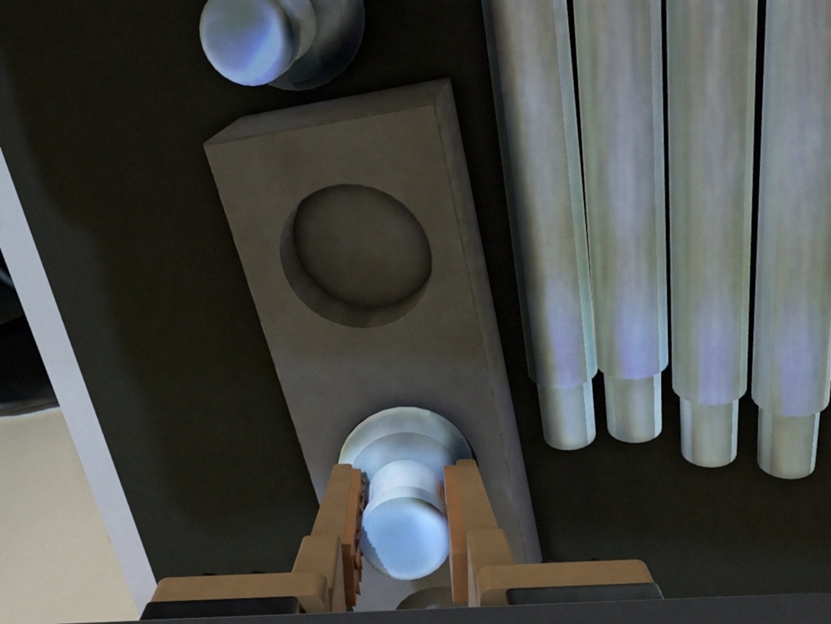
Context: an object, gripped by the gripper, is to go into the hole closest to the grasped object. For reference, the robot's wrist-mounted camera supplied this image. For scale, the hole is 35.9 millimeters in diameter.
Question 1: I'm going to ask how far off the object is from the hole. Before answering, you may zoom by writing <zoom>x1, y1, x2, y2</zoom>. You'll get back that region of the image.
<zoom>240, 270, 580, 610</zoom>
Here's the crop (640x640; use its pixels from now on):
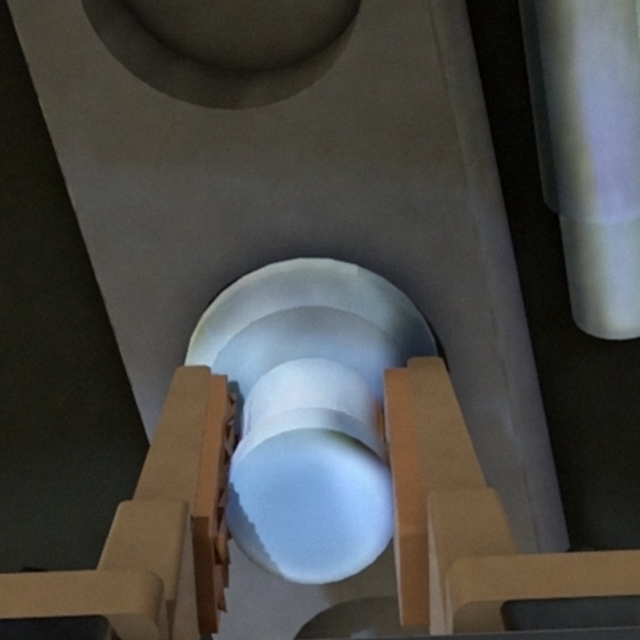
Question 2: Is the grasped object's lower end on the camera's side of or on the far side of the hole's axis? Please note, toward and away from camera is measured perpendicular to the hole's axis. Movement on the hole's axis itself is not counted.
camera's side
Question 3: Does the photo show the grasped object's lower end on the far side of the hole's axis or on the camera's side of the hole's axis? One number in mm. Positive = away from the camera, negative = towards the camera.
-5
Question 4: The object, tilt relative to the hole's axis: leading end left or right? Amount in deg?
left, 6.6°
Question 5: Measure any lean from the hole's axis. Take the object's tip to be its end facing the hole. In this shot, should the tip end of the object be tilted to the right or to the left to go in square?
It should be tilted to the right.
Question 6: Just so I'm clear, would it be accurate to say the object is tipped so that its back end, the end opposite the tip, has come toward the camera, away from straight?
Yes
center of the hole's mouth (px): [318, 371]
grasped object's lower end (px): [312, 378]
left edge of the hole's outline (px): [192, 335]
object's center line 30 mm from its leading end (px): [312, 493]
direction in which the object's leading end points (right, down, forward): [-0.01, -0.25, 0.97]
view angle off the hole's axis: 38.4°
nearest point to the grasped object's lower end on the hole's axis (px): [309, 406]
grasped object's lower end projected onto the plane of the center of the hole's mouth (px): [322, 343]
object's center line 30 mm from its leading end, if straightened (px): [267, 538]
